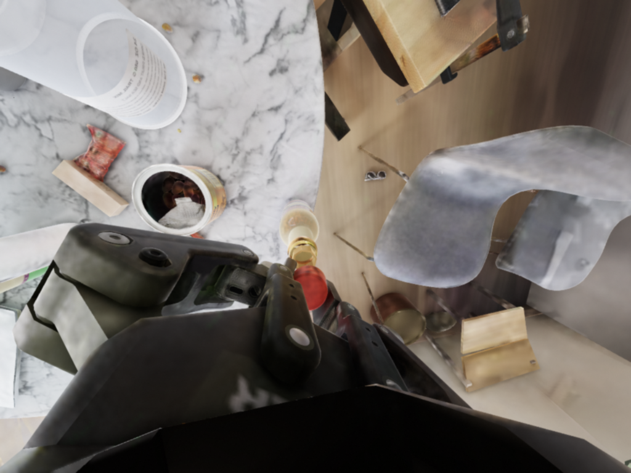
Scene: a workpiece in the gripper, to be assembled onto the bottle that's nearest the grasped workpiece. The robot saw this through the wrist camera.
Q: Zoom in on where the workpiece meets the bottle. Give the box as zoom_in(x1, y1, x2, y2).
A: zoom_in(260, 220, 360, 320)
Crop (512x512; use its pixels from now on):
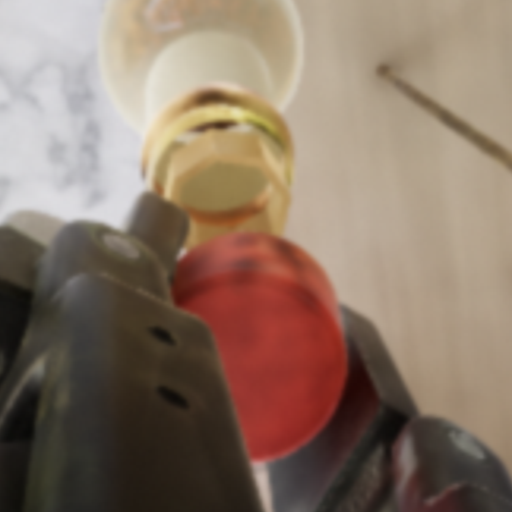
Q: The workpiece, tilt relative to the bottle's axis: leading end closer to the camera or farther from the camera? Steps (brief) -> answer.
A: If it were straight, the workpiece would be seen about 32° from end-on
It's seen about 26° from end-on
Its tail end leans 32 - 26 = 6° closer to the camera, so its leading end points farther from the camera
=> farther
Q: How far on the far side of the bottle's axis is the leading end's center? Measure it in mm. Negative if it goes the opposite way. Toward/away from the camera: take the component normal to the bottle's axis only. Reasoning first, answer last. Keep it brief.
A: Leading end at [245, 321], bottle at [228, 210]
Gap along the axis ≈ 25.4 mm
Pushed straight on, it lands at [230, 232]
Its miss has a component of 22.0 px farther from the camera
Scale that way ≈ 5.88 px/mm
Offset = 22.0 / 5.88 = 3.7 mm
=> 3.7
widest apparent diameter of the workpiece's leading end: 189 px
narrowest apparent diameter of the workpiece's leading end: 175 px
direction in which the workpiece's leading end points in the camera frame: [-0.04, -0.21, 0.98]
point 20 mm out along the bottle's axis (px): [239, 275]
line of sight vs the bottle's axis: 26°
